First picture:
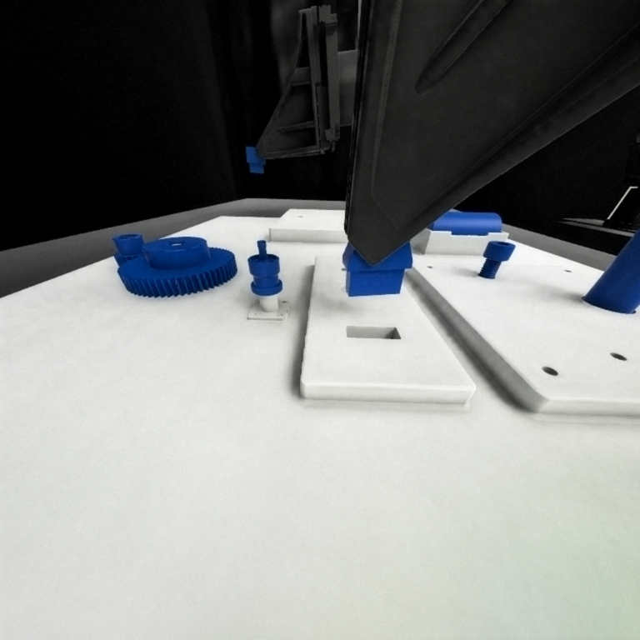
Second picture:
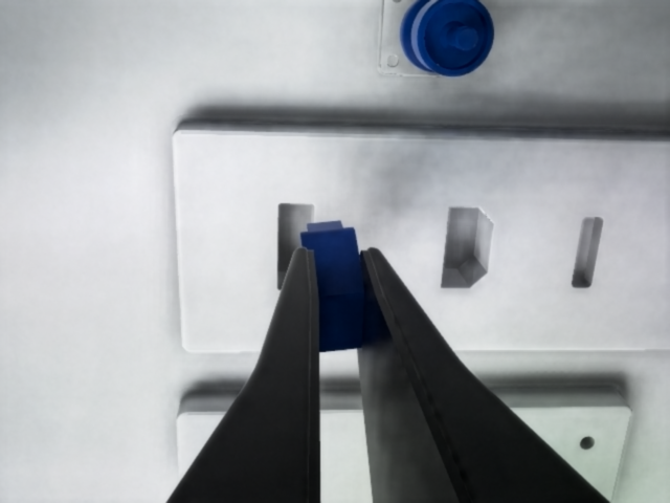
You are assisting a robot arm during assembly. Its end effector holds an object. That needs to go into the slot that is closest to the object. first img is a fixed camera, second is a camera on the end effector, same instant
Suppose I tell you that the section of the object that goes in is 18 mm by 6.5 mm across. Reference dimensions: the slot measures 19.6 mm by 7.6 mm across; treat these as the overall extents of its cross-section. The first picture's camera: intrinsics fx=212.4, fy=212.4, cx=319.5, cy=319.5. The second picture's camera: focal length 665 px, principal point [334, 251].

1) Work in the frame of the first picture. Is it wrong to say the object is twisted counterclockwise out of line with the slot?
No

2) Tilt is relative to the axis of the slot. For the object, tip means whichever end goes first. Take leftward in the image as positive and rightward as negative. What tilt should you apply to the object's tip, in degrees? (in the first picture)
2.2°

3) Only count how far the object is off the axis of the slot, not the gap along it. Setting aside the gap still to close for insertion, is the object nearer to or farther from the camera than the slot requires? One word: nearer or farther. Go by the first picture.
farther

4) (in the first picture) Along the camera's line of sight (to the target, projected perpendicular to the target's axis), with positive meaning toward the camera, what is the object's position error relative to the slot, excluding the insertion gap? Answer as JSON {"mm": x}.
{"mm": -5.2}

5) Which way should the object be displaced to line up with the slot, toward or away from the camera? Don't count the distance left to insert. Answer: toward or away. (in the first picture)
toward

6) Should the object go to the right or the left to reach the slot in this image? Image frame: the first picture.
The right

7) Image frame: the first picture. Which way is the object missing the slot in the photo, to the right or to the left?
It's missing it to the left.

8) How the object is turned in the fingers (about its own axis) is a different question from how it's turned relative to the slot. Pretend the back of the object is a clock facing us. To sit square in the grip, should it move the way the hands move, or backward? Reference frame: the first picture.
It should move the way the hands move, 6.7°.
